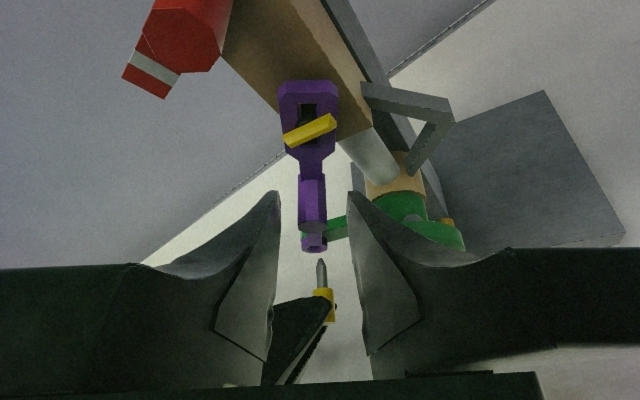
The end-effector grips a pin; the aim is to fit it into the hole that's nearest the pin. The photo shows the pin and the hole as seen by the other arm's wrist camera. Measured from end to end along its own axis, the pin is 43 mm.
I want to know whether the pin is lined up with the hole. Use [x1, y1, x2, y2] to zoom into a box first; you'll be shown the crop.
[260, 220, 360, 320]
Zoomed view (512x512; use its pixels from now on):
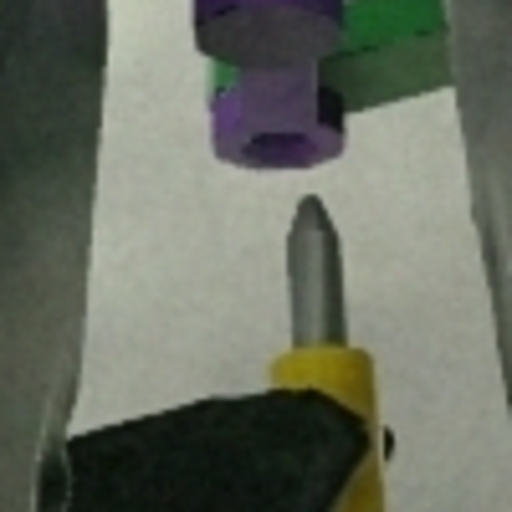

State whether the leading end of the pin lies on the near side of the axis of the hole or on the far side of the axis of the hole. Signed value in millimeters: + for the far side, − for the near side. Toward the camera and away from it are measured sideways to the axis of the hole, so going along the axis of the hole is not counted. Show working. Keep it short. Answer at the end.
Leading end at (310, 196), hole at (279, 146)
Gap along the axis ≈ 5.0 mm
Pushed straight in, it lands at (308, 162)
Its miss has a component of 16.4 px to the far side
Scale that way ≈ 2.74 px/mm
Offset = 16.4 / 2.74 = 6.0 mm
Answer: 6.0

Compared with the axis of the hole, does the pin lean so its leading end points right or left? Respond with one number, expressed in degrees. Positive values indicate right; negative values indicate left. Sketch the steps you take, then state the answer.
Leading end at (310, 196)
20 mm back along its center line: (320, 344)
If it were straight, that would be at (316, 344)
The difference has a component of 4.4 px right
At about 7.7 px/mm, that's 4.4 / 7.7 = 0.6 mm
Its rear end leans asin(0.6 / 20) = 2° that way, so its leading end points left
Answer: -2

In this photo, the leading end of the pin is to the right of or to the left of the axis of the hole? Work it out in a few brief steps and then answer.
Leading end at (310, 196), hole at (279, 146)
Gap along the axis ≈ 5.0 mm
Pushed straight in, it lands at (308, 162)
Its miss has a component of 28.8 px right
Scale that way ≈ 7.34 px/mm
Offset = 28.8 / 7.34 = 3.9 mm
Answer: right
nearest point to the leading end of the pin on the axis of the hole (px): (280, 182)
